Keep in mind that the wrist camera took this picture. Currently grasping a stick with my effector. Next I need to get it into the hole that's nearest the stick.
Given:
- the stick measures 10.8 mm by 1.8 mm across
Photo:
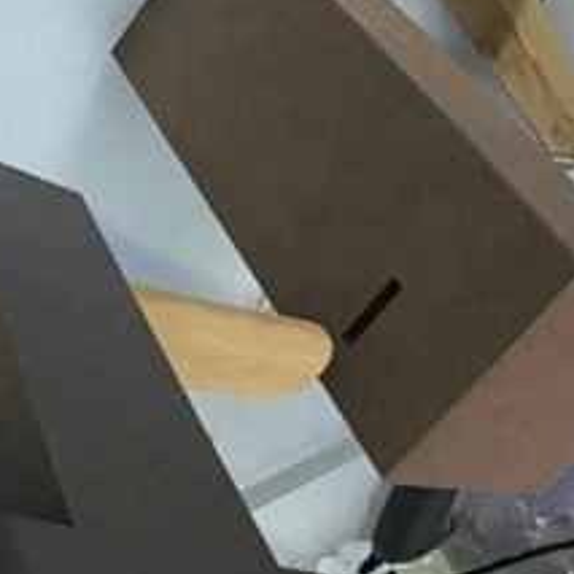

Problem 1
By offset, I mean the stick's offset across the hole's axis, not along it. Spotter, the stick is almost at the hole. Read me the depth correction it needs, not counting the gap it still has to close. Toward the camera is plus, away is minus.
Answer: -7 mm
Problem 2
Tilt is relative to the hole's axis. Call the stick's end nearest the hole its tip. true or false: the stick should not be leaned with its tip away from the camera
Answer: true
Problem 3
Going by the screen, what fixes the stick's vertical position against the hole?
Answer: Bring it higher
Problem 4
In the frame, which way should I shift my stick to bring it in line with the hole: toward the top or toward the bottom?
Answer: top
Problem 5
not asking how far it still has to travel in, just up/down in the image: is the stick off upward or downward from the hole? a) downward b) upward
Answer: a
